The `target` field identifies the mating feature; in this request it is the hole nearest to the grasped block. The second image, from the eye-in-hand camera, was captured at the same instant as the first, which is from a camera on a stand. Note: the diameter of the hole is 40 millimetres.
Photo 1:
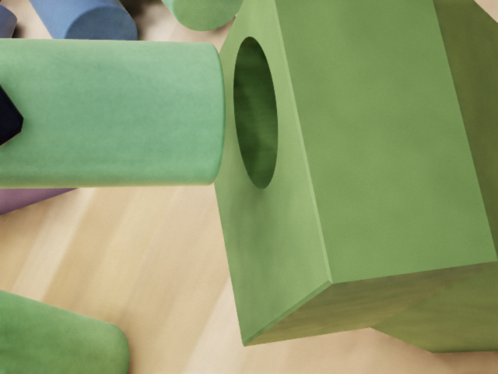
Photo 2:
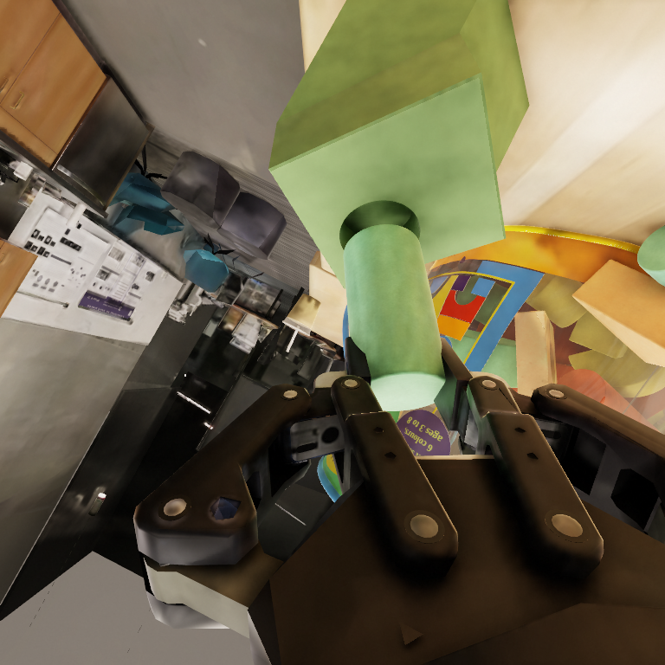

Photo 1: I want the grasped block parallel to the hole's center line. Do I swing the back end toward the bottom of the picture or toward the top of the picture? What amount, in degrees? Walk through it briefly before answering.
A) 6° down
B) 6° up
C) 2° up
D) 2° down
Leading end at (211,114)
30 mm back along its center line: (95,113)
If it were straight, that would be at (96,124)
The difference has a component of 11.5 px toward the top of the picture
At about 3.97 px/mm, that's 11.5 / 3.97 = 2.9 mm
Its back end leans asin(2.9 / 30) = 6° that way, so its leading end points toward the bottom of the picture
=> A

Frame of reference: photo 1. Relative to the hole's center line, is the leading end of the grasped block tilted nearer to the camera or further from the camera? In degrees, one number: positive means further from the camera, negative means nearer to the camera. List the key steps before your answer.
Leading end at (211,114)
30 mm back along its center line: (95,113)
If it were straight, that would be at (96,124)
The difference has a component of 0.4 px further from the camera
At about 0.52 px/mm, that's 0.4 / 0.52 = 0.8 mm
Its back end leans asin(0.8 / 30) = 2° that way, so its leading end points nearer to the camera
=> -2
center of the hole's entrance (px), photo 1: (254,113)
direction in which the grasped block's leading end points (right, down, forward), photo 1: [0.97, -0.01, 0.25]
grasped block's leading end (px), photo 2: (381,252)
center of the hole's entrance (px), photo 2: (379,235)
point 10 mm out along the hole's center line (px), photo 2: (380,248)
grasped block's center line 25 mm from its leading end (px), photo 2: (386,294)
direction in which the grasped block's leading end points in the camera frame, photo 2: [-0.03, -0.85, 0.53]
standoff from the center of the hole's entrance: 11.7 mm
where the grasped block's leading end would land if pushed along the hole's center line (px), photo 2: (379,236)
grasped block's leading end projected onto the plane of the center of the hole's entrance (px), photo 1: (253,110)
